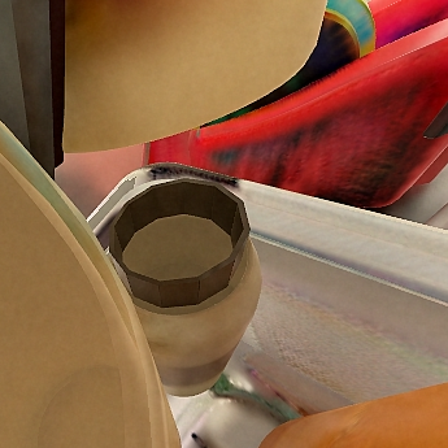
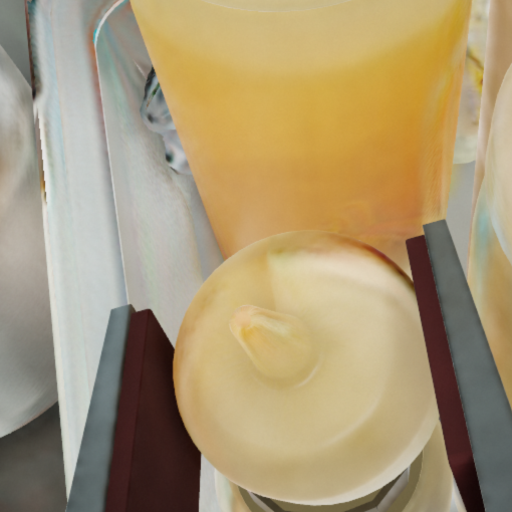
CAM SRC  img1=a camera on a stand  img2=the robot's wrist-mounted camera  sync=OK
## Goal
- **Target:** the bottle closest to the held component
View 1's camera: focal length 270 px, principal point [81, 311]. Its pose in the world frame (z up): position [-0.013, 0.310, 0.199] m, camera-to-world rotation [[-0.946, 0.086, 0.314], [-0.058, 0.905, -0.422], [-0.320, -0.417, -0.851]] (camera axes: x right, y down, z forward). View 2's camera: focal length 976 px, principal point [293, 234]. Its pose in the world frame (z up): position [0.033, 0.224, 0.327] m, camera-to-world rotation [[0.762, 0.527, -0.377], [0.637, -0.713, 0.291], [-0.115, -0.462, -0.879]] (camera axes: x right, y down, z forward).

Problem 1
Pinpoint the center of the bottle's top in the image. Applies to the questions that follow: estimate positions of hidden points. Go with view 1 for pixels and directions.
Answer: [173, 227]

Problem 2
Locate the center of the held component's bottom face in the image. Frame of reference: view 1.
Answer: [149, 92]

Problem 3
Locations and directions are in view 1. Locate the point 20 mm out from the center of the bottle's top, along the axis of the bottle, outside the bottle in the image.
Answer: [169, 162]

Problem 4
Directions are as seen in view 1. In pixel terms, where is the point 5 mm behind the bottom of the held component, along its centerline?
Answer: [145, 51]

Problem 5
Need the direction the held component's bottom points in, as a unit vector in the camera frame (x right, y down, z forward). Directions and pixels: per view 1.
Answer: [0.29, 0.61, 0.74]

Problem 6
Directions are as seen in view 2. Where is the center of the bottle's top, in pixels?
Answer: [320, 430]

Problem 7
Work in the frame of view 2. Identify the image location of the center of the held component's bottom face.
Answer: [319, 373]

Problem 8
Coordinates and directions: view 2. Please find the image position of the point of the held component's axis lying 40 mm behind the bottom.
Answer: [245, 321]

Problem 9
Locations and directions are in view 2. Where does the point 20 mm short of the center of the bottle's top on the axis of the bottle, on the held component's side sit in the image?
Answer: [310, 398]

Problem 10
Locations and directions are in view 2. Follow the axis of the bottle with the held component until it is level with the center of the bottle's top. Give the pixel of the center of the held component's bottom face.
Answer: [335, 433]

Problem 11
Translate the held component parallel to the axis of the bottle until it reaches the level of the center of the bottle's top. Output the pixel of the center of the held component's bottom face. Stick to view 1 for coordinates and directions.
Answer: [162, 233]

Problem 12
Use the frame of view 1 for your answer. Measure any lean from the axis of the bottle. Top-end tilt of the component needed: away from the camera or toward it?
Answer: The top end needs tilting 13° toward the camera.

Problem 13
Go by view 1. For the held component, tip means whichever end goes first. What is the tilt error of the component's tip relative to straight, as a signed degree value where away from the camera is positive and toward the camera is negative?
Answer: -13°

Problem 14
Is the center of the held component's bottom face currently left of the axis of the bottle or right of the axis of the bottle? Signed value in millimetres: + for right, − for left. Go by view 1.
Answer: -2.7

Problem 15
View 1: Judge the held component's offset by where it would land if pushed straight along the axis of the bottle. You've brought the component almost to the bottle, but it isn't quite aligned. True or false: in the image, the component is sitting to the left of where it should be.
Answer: True

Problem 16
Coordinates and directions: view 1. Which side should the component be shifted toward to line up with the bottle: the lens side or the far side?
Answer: the far side

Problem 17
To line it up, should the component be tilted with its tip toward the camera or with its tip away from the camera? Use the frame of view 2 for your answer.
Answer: Tilt it 7° with its tip toward the camera.

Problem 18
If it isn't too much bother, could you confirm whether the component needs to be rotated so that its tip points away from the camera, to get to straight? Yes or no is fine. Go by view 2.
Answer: No

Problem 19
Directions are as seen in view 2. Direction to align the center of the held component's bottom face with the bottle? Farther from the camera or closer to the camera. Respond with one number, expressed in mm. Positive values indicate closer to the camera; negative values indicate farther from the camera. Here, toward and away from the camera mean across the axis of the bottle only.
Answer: -1.4
